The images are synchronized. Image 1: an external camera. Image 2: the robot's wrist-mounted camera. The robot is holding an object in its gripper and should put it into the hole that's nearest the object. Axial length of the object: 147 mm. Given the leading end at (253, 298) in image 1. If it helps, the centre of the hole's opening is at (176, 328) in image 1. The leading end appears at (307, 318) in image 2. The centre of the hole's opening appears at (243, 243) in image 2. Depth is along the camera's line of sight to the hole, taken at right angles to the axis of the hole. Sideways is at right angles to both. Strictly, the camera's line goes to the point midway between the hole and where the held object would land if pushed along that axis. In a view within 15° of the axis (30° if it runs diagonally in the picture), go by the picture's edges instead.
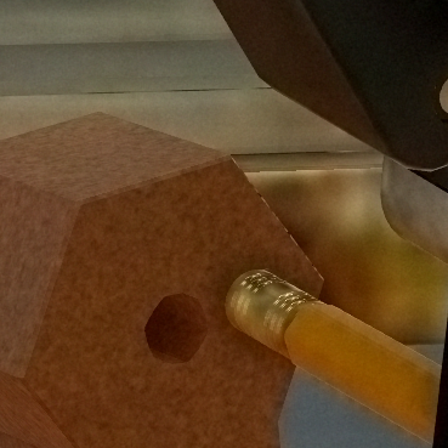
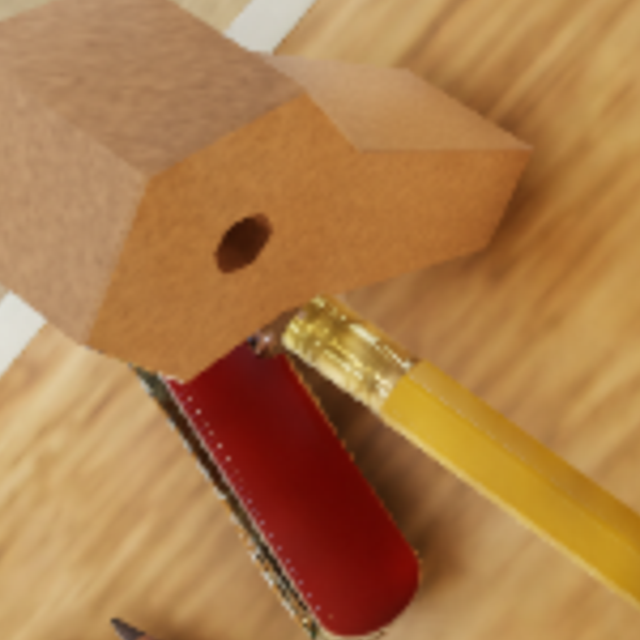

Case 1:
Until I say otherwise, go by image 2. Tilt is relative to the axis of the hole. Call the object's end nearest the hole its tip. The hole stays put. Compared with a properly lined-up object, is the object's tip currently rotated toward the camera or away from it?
The tip is rotated 6° toward the camera.
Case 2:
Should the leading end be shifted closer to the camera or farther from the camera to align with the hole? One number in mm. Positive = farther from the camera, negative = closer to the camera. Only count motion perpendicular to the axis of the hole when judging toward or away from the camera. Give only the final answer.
6.3
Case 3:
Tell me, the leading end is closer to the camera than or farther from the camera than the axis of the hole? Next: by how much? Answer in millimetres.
6.3 mm closer
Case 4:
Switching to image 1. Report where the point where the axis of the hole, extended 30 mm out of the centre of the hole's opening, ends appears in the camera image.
(321, 384)
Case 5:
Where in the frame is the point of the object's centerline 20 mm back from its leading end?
(345, 351)
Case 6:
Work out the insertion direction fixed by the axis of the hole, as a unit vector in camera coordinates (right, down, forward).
[-0.57, -0.20, 0.80]
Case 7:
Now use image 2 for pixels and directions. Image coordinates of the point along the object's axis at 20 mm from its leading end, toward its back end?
(452, 424)
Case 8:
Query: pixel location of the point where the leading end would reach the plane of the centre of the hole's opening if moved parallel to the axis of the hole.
(202, 242)
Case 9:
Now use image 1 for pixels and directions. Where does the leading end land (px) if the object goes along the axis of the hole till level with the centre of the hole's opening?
(176, 270)
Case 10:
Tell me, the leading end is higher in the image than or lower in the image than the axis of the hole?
higher
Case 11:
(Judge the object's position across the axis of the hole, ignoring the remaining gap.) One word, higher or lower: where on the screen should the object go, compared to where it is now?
lower
